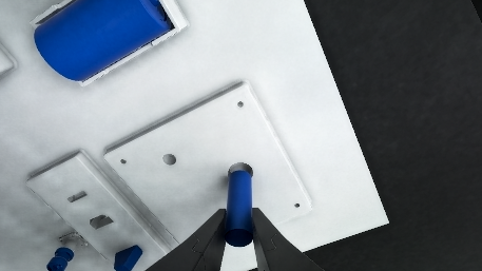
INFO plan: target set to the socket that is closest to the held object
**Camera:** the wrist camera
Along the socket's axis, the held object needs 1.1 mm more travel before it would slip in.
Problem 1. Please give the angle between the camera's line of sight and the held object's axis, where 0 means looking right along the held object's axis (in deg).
42
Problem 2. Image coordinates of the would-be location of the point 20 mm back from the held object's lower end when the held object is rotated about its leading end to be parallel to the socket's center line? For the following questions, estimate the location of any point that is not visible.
(239, 197)
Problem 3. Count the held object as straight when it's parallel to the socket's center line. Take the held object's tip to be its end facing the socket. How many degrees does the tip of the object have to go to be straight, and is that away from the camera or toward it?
5°, away from the camera
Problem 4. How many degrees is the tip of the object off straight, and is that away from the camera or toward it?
5°, toward the camera
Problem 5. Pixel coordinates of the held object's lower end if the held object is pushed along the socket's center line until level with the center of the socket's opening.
(240, 177)
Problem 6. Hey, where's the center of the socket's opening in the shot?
(240, 173)
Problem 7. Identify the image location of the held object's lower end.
(240, 178)
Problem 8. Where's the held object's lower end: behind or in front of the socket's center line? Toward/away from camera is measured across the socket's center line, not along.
Behind
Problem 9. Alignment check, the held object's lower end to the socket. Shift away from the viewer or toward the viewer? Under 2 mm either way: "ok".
Toward
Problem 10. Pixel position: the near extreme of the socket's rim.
(240, 162)
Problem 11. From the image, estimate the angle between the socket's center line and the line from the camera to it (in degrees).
36
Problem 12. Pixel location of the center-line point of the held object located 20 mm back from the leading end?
(239, 199)
